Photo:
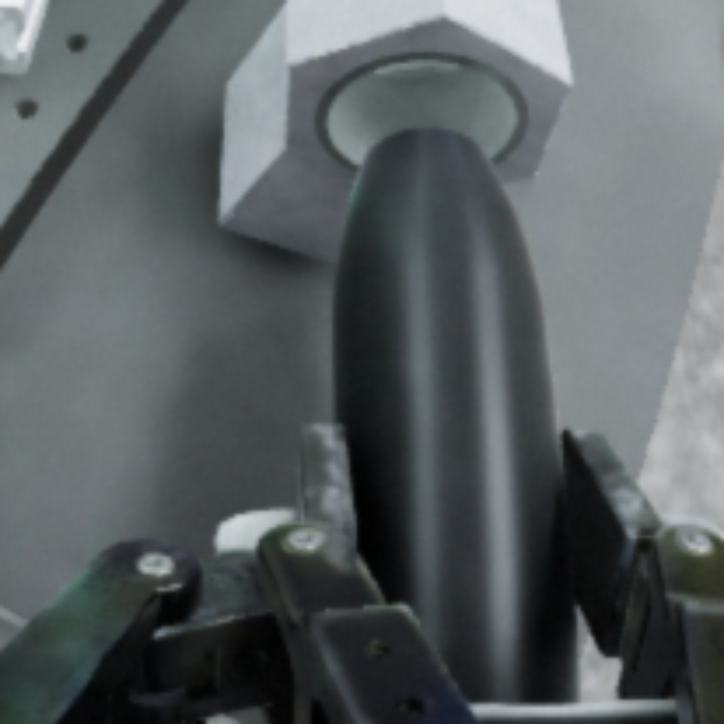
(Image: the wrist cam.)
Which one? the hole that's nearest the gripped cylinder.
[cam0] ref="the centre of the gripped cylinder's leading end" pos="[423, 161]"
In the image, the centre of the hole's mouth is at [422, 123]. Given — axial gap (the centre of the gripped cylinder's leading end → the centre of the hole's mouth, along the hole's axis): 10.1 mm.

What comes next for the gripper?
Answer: It's lined up and straight, so push it straight in.
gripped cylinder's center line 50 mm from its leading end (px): [443, 387]
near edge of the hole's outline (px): [417, 60]
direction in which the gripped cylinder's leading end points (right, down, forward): [0.00, -0.95, 0.31]
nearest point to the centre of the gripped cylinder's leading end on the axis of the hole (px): [424, 162]
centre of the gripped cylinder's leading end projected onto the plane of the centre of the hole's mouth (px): [421, 122]
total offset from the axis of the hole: 0.4 mm
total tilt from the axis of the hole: 2°
